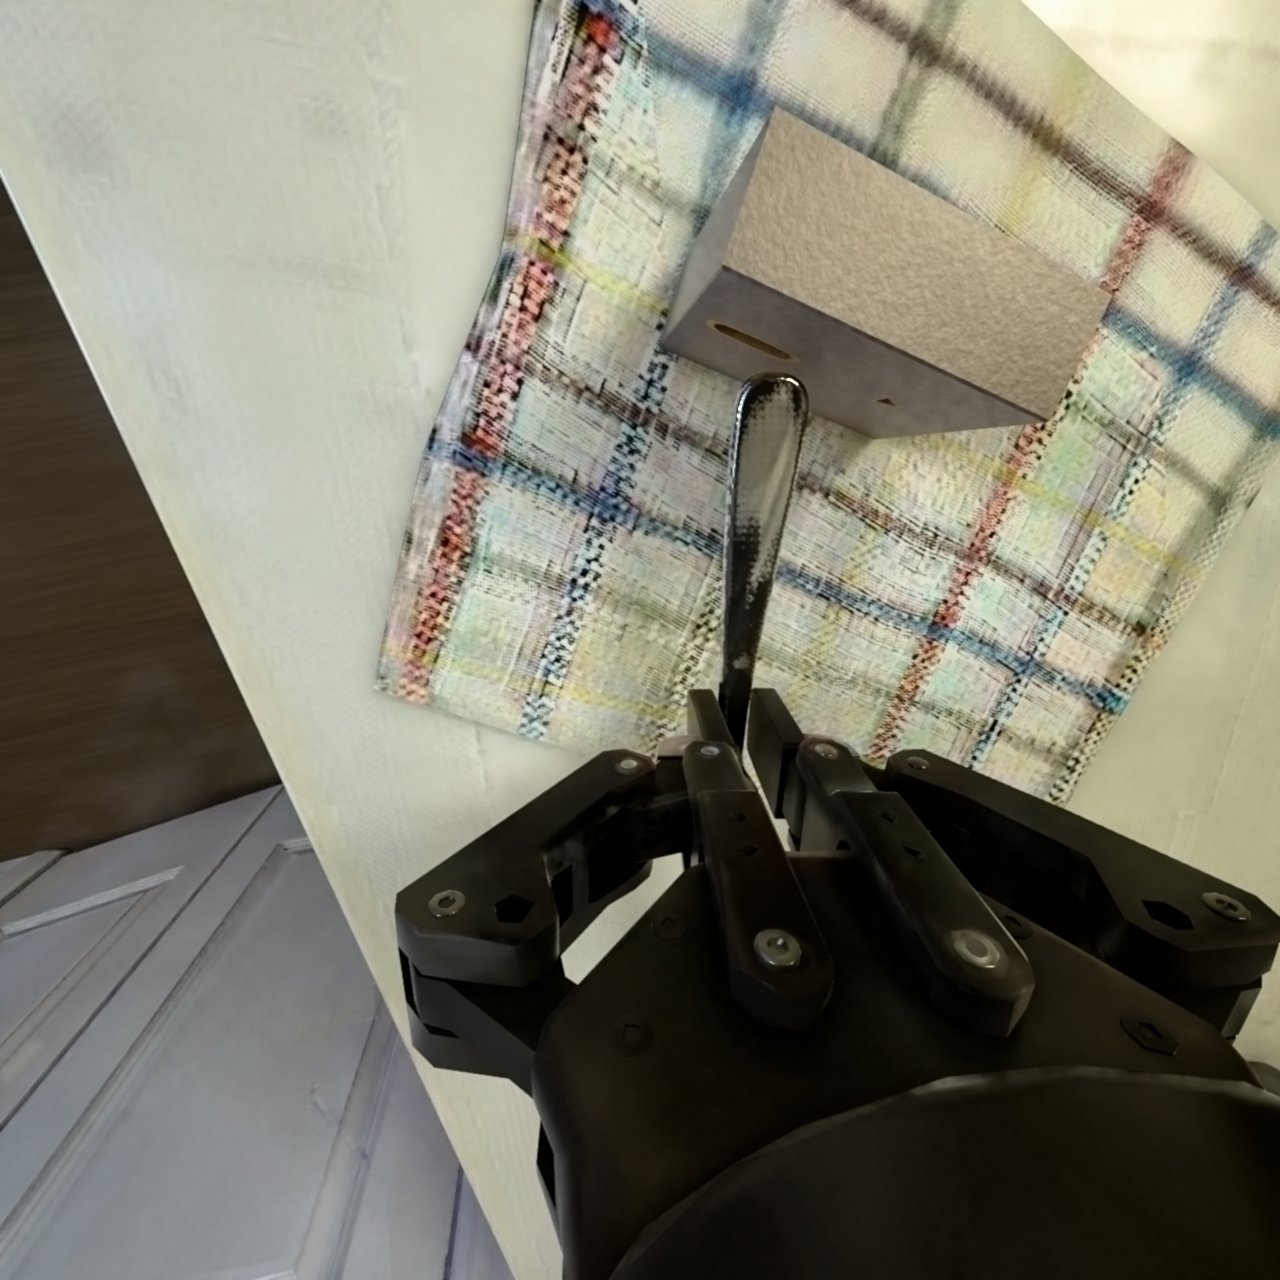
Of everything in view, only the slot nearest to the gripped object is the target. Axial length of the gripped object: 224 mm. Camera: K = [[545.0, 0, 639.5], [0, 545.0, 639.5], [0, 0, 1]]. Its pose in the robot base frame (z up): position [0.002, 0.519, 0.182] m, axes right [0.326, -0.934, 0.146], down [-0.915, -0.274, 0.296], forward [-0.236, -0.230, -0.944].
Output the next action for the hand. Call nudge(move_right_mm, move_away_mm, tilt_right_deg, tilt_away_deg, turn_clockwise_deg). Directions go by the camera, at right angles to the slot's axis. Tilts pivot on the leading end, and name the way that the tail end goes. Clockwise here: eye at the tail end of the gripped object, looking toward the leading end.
nudge(-7.8, -1.5, -15, -9, 0)
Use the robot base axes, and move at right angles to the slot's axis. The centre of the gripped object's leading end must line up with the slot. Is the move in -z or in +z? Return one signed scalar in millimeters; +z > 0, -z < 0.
-0.7
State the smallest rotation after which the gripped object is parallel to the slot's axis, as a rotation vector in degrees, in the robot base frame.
[0, 5, -17]
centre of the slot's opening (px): [753, 342]
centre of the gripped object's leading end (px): [776, 371]
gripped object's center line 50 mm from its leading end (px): [749, 572]
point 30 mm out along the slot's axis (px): [708, 466]
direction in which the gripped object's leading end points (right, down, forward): [0.06, -0.93, -0.37]
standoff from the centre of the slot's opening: 4.0 mm
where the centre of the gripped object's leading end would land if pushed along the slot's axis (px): [783, 354]
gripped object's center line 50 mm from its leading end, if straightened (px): [703, 567]
